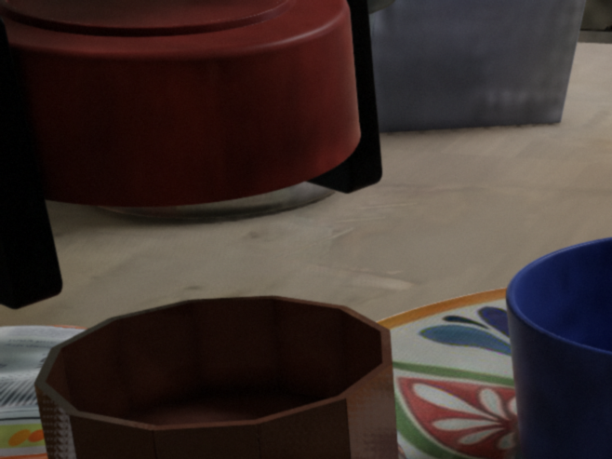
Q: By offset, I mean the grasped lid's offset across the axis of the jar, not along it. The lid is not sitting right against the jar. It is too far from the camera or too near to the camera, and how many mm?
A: Too far from the camera, by 19 mm.

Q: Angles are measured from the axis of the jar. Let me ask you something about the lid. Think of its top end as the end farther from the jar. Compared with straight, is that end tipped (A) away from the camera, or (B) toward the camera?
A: B

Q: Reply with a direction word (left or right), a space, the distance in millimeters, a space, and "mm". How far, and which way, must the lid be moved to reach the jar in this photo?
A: right 4 mm
